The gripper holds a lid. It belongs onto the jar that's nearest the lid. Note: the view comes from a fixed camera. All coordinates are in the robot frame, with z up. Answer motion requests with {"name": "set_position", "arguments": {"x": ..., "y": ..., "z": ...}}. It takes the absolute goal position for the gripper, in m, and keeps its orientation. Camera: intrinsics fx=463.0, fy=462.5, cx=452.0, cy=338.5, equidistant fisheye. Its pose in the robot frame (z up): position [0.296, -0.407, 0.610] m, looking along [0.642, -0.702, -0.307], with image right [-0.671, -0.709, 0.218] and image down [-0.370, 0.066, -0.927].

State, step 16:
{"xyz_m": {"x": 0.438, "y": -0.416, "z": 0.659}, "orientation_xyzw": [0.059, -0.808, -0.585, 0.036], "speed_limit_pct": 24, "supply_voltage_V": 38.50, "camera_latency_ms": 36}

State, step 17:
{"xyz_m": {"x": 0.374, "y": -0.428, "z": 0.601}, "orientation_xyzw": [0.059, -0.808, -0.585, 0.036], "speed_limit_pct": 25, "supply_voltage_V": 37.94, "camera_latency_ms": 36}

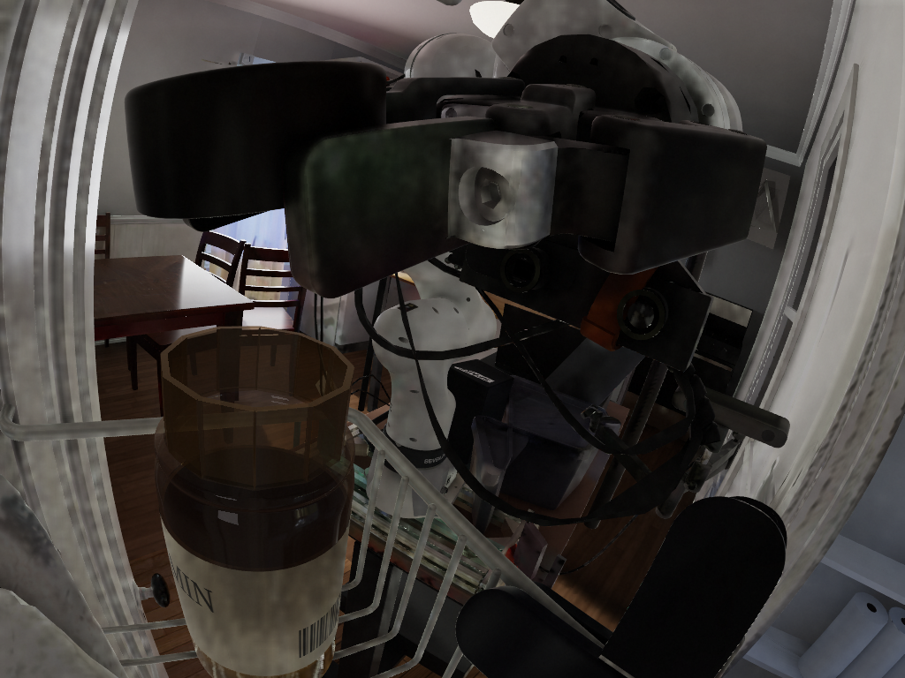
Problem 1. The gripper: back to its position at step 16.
{"name": "set_position", "arguments": {"x": 0.438, "y": -0.416, "z": 0.659}}
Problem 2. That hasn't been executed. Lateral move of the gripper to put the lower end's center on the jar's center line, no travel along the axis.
{"name": "set_position", "arguments": {"x": 0.372, "y": -0.431, "z": 0.601}}
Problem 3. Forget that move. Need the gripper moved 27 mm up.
{"name": "set_position", "arguments": {"x": 0.374, "y": -0.428, "z": 0.628}}
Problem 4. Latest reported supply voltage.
37.94 V
